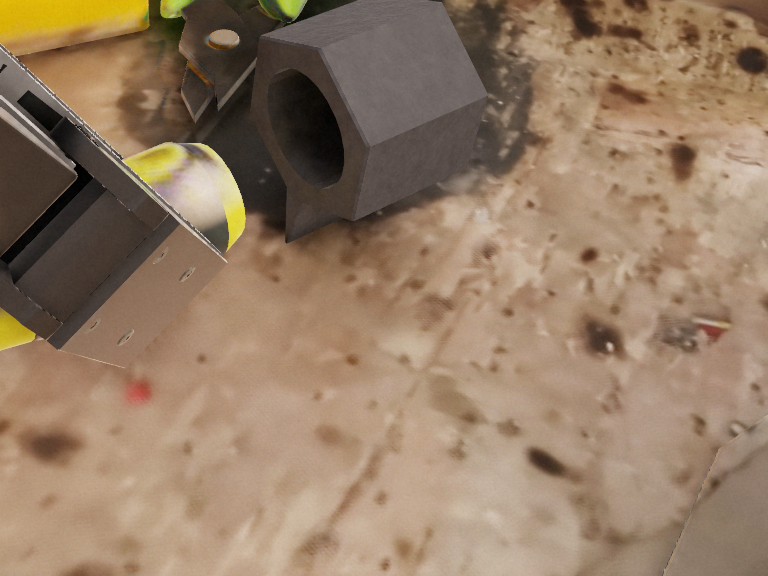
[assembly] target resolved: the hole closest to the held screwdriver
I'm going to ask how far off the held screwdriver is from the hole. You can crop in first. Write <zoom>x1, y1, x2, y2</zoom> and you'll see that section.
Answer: <zoom>150, 50, 410, 310</zoom>
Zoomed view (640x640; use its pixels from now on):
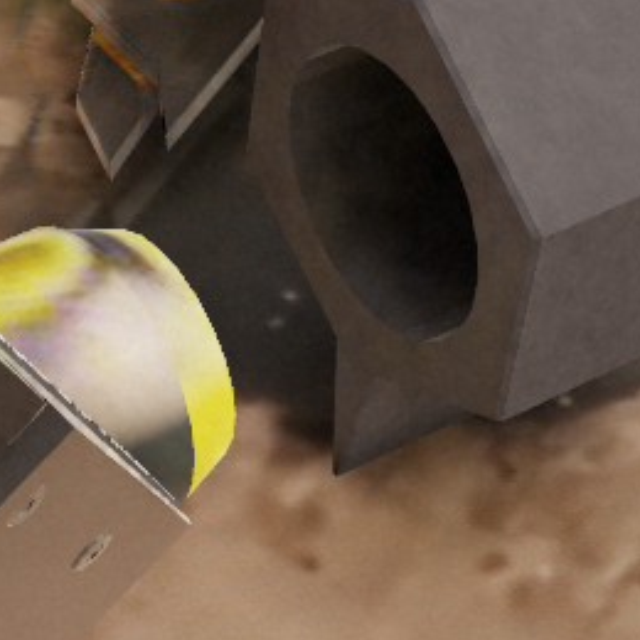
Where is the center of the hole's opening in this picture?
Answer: [381, 195]
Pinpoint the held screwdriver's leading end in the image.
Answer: [179, 338]
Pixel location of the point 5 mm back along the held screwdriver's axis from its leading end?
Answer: [124, 363]
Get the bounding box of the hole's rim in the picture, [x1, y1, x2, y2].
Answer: [288, 43, 478, 342]
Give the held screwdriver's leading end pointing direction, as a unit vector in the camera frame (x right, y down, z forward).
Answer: [0.77, -0.41, 0.49]
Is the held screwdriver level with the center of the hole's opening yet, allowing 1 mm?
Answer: no
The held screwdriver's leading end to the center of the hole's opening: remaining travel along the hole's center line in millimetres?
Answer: 21 mm
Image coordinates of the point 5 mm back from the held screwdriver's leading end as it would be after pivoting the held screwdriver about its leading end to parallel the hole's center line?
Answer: [124, 362]
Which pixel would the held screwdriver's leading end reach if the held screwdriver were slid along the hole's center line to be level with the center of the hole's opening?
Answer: [397, 246]
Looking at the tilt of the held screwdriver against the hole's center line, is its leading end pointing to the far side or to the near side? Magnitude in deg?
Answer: 1° to the near side
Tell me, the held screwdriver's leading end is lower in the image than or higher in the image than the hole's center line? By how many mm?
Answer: 4 mm lower
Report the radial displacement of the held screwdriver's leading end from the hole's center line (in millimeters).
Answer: 4
